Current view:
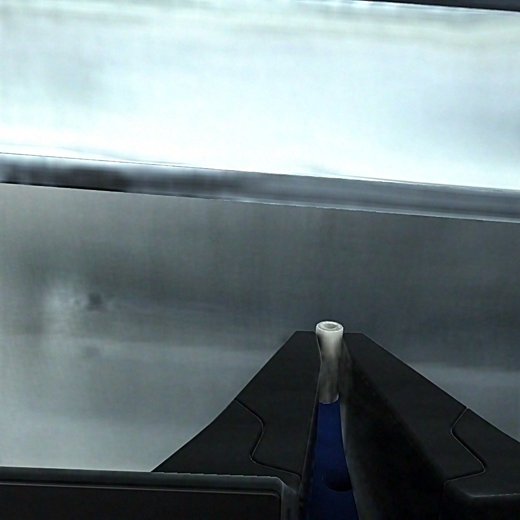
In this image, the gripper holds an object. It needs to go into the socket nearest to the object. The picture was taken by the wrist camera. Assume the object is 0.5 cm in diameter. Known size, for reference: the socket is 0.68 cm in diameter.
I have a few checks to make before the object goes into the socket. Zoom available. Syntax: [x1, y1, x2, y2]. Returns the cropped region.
[190, 290, 420, 520]
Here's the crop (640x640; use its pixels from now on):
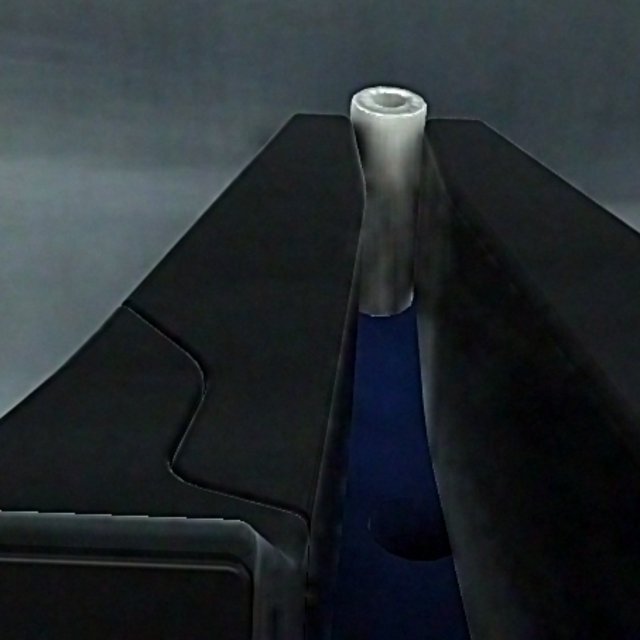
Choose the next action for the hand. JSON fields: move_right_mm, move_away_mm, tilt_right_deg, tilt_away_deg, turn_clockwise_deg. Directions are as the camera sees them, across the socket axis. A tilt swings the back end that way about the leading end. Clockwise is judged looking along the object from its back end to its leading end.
{"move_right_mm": 3.8, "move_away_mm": -2.4, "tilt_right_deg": 0, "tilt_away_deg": 1, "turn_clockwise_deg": 0}
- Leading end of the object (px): (376, 298)
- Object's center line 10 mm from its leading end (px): (384, 168)
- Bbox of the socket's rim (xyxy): [367, 497, 464, 560]
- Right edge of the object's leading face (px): (412, 301)
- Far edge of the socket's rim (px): (417, 497)
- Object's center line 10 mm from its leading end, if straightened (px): (384, 167)
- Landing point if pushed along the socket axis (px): (364, 499)
